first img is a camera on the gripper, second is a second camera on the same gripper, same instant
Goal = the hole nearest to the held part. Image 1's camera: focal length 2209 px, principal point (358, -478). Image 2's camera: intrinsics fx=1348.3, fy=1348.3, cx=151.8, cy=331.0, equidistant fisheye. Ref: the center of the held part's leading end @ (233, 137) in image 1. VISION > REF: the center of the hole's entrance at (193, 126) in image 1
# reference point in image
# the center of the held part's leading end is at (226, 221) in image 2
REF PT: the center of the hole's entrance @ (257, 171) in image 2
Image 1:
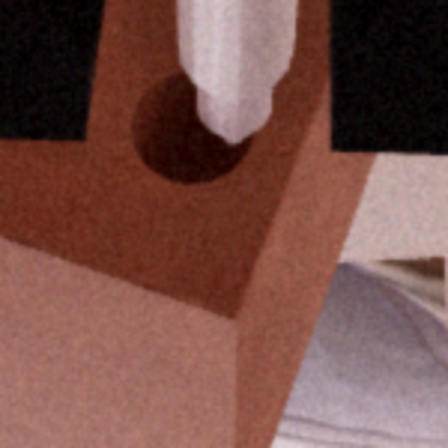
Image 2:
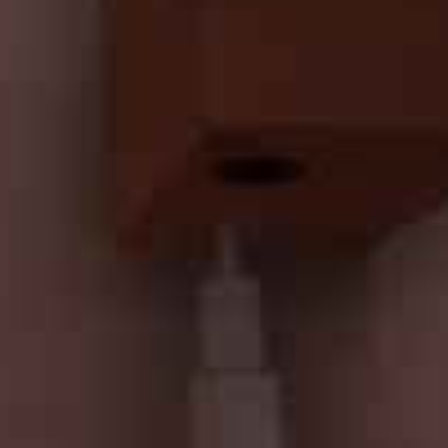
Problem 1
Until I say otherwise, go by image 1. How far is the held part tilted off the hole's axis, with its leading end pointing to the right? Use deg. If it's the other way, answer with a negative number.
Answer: 0
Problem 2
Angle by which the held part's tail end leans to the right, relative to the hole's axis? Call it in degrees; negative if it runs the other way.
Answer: 0
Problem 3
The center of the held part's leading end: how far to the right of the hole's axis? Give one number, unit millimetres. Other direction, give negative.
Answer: +3
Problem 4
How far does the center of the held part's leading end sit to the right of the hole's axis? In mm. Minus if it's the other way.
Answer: +3
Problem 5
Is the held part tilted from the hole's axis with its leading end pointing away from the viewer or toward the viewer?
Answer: Away
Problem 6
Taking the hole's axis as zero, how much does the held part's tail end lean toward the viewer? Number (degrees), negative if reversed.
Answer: +3
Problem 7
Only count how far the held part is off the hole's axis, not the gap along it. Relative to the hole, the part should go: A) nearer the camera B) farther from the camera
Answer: B
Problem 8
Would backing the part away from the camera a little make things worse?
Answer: No
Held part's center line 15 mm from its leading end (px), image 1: (236, 50)
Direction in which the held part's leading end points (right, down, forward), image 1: [-0.06, 0.63, 0.77]
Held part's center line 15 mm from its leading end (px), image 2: (233, 371)
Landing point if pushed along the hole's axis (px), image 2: (222, 163)
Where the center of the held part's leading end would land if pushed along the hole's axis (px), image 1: (233, 173)
